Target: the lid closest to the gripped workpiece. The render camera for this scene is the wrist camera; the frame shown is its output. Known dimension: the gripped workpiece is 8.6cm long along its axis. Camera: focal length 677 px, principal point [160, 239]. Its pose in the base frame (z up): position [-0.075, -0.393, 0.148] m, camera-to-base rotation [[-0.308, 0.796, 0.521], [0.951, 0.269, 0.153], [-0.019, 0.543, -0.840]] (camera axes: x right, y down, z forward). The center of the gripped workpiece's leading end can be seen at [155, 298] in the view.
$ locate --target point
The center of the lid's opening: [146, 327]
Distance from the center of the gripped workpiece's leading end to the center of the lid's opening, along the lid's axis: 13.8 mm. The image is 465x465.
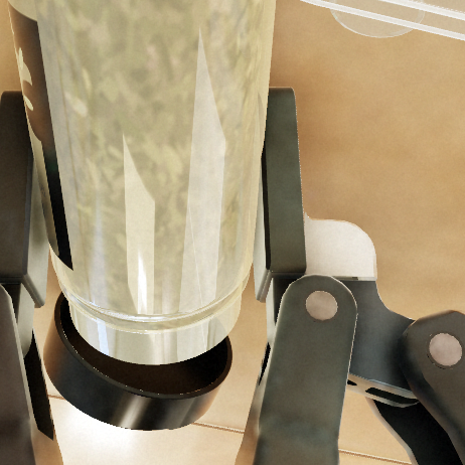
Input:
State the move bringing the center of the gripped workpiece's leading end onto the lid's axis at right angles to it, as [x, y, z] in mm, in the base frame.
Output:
[0.1, 2.0, -6.4]
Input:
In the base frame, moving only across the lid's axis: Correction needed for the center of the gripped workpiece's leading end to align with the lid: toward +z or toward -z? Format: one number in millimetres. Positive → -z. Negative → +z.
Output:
6.4
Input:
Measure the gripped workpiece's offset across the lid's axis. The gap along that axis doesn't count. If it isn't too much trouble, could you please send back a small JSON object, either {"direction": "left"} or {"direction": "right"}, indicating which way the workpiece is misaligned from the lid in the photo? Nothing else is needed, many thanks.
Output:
{"direction": "left"}
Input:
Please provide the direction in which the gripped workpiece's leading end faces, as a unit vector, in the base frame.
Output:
[0.94, 0.33, -0.12]
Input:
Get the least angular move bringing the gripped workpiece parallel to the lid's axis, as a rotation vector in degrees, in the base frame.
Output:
[0, -8, -19]
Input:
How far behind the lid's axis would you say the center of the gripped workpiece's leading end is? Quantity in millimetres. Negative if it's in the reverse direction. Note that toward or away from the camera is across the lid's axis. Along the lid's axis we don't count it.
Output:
-6.7
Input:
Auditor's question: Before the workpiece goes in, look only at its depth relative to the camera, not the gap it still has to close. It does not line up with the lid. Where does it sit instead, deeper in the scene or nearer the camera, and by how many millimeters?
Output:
Nearer the camera, 6.7 mm
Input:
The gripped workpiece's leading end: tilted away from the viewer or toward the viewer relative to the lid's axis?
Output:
Away
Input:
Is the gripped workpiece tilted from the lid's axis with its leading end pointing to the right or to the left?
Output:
Right
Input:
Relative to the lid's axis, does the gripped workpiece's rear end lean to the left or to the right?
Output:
Left
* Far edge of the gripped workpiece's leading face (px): [172, 244]
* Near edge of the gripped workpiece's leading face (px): [134, 363]
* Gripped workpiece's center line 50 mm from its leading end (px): [146, 94]
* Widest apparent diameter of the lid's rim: 175 px
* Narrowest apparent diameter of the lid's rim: 109 px
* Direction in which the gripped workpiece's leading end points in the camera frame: [0.03, 0.77, 0.64]
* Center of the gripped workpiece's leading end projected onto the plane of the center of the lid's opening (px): [137, 343]
